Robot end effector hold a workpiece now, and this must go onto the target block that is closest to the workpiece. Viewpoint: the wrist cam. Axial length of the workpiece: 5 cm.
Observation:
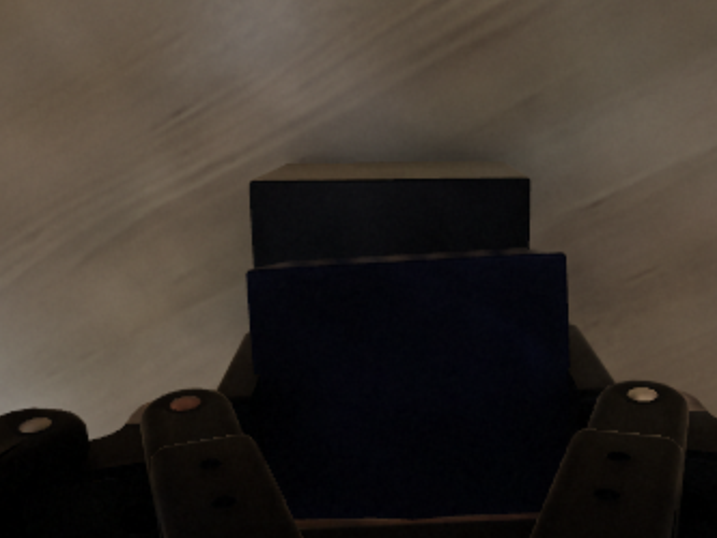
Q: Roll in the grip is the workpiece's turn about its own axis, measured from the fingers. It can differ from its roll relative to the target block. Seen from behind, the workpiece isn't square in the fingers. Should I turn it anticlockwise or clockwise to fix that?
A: clockwise
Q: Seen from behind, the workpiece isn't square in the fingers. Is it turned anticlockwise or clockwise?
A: anticlockwise
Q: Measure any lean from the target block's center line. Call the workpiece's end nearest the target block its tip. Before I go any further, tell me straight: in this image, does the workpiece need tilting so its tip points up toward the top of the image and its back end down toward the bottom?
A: Yes
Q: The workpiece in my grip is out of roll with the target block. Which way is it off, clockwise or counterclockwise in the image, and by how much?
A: Counterclockwise, by 3°.
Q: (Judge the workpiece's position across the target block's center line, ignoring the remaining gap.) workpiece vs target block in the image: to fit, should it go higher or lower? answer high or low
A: high
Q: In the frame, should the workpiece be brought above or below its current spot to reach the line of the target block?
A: Above
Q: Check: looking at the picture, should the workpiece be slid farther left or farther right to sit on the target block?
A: Farther left
